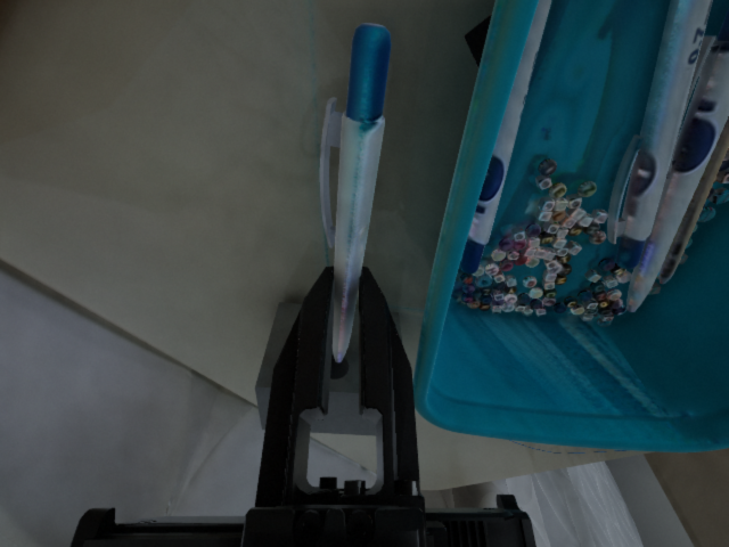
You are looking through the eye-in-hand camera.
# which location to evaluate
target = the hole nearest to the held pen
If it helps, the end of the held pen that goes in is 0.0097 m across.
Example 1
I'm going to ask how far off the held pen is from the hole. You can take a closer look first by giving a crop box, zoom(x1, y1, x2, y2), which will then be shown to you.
zoom(260, 290, 380, 410)
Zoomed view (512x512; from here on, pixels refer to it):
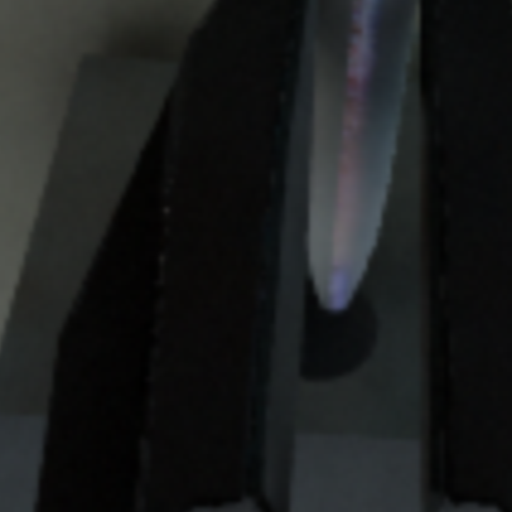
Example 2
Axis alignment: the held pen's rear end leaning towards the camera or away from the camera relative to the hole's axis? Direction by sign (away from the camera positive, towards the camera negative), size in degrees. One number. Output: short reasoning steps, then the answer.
If it were straight, the held pen would be seen about 35° from end-on
It's seen about 29° from end-on
Its rear end leans 35 - 29 = 6° towards the camera, so its leading end points away from the camera
=> -6
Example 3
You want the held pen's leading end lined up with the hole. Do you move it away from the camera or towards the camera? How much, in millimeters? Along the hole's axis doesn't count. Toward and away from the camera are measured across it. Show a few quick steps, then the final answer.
Leading end at (334, 299), hole at (318, 327)
Gap along the axis ≈ 2.2 mm
Pushed straight in, it lands at (332, 309)
Its miss has a component of 18.4 px away from the camera
Scale that way ≈ 6.87 px/mm
Offset = 18.4 / 6.87 = 2.7 mm
=> 2.7 mm towards
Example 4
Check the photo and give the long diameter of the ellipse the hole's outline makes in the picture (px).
120
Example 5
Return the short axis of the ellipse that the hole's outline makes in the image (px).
103
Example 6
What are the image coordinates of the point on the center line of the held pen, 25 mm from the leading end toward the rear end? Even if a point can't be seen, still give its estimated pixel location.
(345, 187)
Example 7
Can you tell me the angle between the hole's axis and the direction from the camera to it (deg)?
34
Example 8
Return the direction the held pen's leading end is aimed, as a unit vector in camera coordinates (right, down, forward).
[-0.11, 0.70, 0.71]
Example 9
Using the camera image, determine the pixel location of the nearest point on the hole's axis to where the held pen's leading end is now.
(320, 316)
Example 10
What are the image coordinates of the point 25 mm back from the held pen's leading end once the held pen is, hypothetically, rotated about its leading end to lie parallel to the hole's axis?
(350, 169)
